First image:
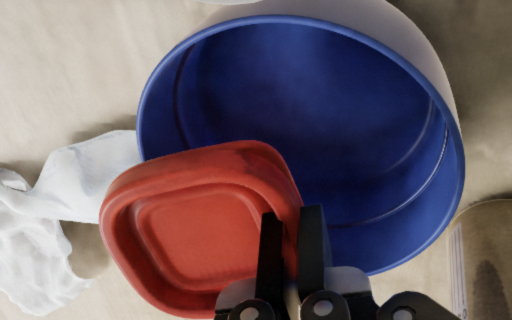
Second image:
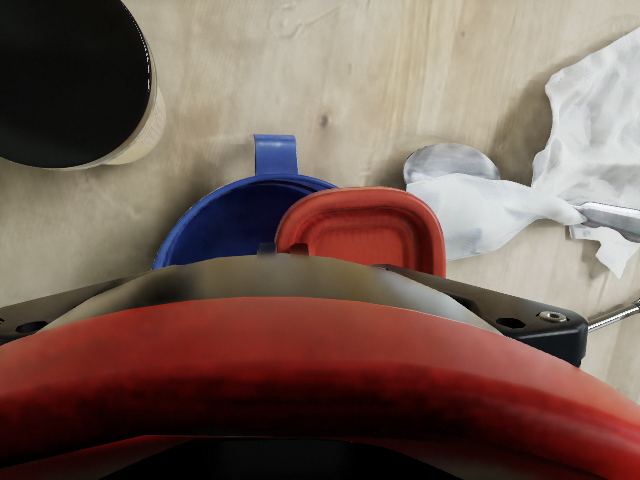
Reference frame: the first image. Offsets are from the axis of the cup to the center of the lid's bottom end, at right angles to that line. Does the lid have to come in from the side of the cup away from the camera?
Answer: Yes
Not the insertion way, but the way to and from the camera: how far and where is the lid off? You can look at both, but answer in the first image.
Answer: 25.6 mm too far from the camera
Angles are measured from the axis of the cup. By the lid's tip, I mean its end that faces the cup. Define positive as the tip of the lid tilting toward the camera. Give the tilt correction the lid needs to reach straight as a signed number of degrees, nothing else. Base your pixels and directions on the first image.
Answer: 6.7
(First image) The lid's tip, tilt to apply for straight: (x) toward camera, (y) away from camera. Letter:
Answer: x
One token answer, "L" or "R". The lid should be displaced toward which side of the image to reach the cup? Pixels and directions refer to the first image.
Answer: R
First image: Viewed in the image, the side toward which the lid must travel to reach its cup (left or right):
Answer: Right
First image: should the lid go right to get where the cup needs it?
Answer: yes
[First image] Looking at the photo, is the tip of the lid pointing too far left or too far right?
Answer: It's pointing too far left.
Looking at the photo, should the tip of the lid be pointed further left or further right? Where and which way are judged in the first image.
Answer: It should be pointed further right.
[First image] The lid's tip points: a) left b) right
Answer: a
